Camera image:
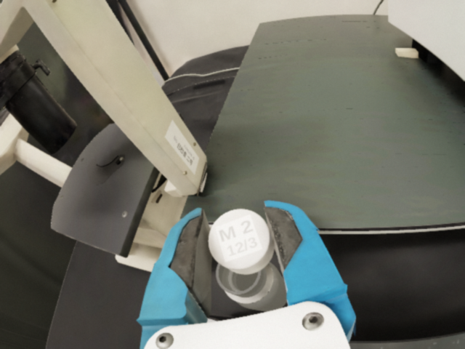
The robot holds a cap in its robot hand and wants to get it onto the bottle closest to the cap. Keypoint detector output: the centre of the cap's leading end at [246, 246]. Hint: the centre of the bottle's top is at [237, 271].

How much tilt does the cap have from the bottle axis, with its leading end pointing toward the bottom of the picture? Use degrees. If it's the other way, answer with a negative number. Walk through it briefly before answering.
Leading end at [246, 246]
20 mm back along its center line: [240, 240]
If it were straight, that would be at [238, 237]
The difference has a component of 3.4 px toward the bottom of the picture
At about 1.42 px/mm, that's 3.4 / 1.42 = 2.4 mm
Its rear end leans asin(2.4 / 20) = 7° that way, so its leading end points toward the top of the picture
So: -7
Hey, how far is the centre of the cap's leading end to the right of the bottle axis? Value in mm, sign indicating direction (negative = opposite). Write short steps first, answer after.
Leading end at [246, 246], bottle at [237, 271]
Gap along the axis ≈ 8.1 mm
Pushed straight on, it lands at [248, 249]
Its miss has a component of 11.4 px right
Scale that way ≈ 1.3 px/mm
Offset = 11.4 / 1.3 = 8.8 mm
So: +8.8
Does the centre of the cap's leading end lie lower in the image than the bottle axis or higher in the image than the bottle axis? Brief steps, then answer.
Leading end at [246, 246], bottle at [237, 271]
Gap along the axis ≈ 8.1 mm
Pushed straight on, it lands at [248, 249]
Its miss has a component of 20.9 px toward the top of the picture
Scale that way ≈ 1.26 px/mm
Offset = 20.9 / 1.26 = 16.6 mm
So: Higher
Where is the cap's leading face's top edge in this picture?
[244, 219]
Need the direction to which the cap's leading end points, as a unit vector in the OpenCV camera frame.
[0.24, 0.48, 0.84]
